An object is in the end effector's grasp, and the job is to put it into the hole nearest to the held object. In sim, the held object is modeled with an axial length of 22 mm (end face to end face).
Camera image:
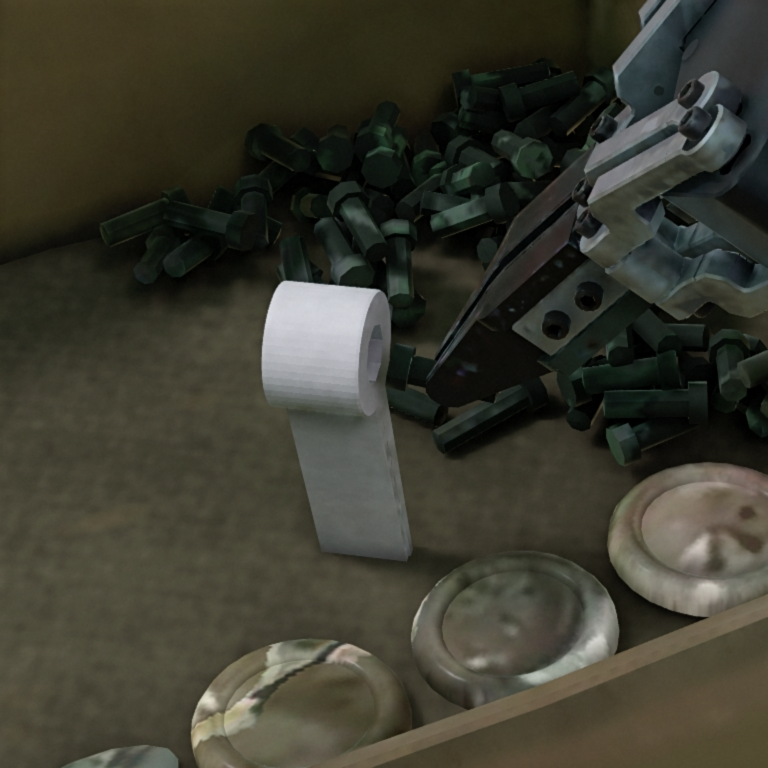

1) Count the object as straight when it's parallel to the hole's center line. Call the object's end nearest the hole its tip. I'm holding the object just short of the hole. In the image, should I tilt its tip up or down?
Down
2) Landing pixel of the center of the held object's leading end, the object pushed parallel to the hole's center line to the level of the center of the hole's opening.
[375, 363]
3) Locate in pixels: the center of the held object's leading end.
[390, 365]
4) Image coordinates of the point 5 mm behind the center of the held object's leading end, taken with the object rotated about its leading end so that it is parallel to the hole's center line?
[415, 367]
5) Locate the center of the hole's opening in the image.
[374, 353]
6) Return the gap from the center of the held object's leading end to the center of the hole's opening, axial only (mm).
3.0 mm
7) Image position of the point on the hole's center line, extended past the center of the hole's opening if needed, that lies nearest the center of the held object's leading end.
[389, 355]
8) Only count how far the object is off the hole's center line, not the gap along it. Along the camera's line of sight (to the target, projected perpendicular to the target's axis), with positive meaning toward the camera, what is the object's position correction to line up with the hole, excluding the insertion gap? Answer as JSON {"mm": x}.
{"mm": 1.7}
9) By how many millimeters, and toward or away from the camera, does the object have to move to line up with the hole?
1.7 mm toward the camera.
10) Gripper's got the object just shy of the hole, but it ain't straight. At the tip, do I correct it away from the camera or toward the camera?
Away
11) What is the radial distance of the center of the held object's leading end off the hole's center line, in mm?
2.6 mm
